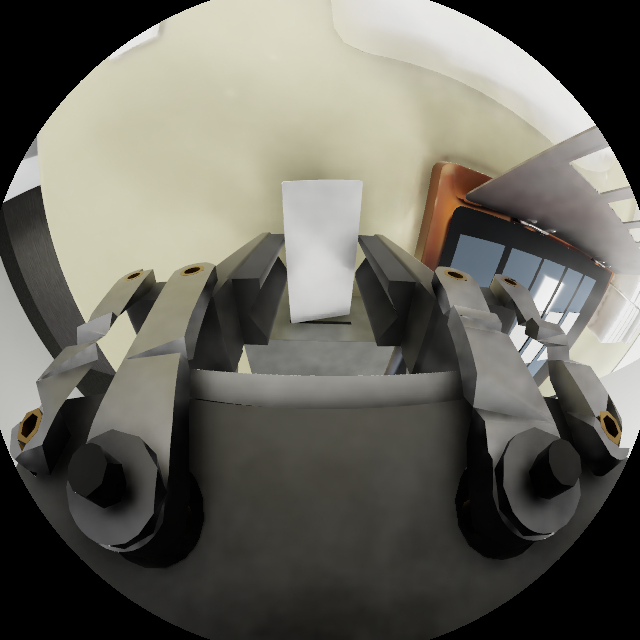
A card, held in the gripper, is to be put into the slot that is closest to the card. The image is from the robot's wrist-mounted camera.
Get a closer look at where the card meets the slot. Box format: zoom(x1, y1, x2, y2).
zoom(200, 110, 440, 350)
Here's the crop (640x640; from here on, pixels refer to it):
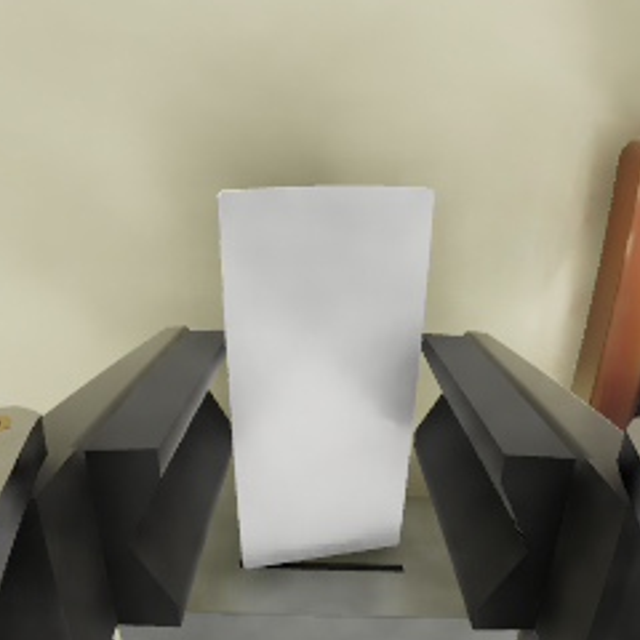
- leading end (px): (322, 555)
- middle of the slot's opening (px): (321, 566)
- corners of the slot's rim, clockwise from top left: (239, 560), (403, 564), (404, 572), (238, 567)
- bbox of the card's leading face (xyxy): [243, 541, 398, 569]
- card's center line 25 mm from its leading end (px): (324, 454)
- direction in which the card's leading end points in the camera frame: [-0.01, 0.75, 0.66]
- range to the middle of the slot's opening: 13.2 cm
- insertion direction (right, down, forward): [-0.04, 0.77, 0.63]
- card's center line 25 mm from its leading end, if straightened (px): (328, 452)
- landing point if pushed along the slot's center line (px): (322, 561)
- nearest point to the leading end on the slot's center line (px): (322, 559)
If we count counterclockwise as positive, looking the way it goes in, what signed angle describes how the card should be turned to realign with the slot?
-14°
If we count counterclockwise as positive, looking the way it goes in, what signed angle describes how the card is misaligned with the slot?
14°
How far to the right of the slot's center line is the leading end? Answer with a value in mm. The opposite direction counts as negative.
0.1
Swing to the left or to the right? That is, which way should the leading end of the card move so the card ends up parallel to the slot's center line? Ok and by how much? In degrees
1° left
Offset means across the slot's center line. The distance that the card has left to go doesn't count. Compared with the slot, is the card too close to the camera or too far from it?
Too far
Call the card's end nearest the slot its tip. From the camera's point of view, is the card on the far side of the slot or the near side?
The far side
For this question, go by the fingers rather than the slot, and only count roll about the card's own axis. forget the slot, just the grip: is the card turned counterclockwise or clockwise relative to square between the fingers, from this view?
counterclockwise
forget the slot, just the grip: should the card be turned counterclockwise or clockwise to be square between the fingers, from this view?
clockwise
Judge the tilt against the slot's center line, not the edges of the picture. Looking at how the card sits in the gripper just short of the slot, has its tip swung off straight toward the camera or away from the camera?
Its tip has swung 2° away from the camera.
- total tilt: 3°
